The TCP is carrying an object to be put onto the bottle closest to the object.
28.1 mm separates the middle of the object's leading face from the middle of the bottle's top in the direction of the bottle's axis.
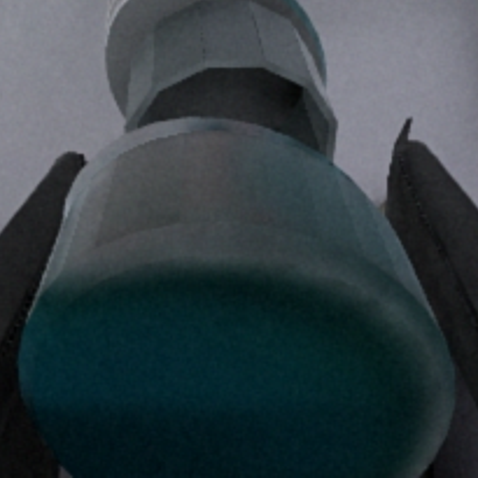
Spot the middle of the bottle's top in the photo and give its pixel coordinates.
[232, 149]

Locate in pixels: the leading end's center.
[229, 287]

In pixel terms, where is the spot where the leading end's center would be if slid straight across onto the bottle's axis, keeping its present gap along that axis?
[252, 289]

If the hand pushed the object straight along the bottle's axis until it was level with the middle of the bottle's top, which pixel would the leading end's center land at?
[214, 146]

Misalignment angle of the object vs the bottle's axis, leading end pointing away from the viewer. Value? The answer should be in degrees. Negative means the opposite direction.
12

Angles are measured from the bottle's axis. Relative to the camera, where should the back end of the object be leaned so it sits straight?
Away from the camera

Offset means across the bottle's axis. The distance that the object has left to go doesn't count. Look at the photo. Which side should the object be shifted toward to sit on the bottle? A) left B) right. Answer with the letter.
B

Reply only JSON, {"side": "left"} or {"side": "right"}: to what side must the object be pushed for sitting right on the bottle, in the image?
{"side": "right"}

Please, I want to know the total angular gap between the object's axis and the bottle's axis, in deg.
14
